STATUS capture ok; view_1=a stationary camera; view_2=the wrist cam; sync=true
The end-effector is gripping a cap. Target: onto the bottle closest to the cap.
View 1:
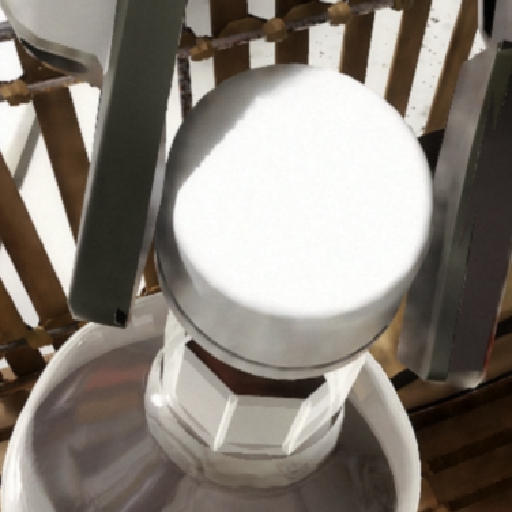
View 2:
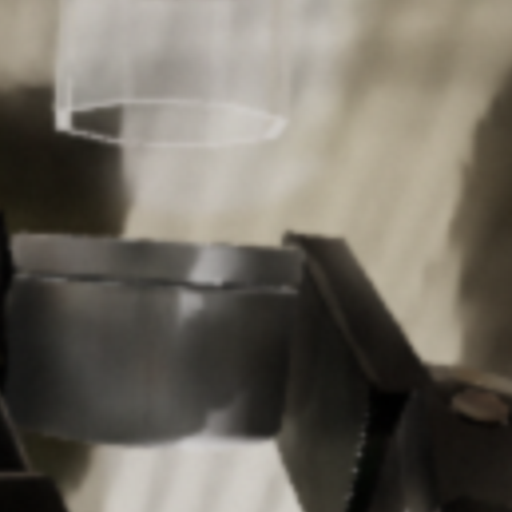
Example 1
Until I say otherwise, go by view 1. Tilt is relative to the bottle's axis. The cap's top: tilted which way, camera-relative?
Toward the camera.
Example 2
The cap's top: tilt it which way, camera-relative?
Away from the camera.
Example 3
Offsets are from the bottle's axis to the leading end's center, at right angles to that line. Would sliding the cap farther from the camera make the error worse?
Yes
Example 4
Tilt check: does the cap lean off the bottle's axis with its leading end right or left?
Left
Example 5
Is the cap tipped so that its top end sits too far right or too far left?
right
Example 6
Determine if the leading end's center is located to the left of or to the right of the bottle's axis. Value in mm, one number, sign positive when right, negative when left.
-1.5
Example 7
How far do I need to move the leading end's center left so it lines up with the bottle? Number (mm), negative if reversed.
-1.5
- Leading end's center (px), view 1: (281, 254)
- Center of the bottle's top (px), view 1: (271, 320)
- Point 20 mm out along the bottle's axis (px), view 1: (297, 245)
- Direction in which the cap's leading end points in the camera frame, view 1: [-0.24, 0.27, 0.93]
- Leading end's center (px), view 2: (155, 240)
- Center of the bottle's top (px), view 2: (168, 125)
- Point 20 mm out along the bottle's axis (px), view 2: (159, 305)
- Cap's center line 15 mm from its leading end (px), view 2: (148, 378)
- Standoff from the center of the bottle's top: 13.1 mm
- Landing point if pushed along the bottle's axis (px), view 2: (162, 120)
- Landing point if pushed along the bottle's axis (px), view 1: (265, 302)
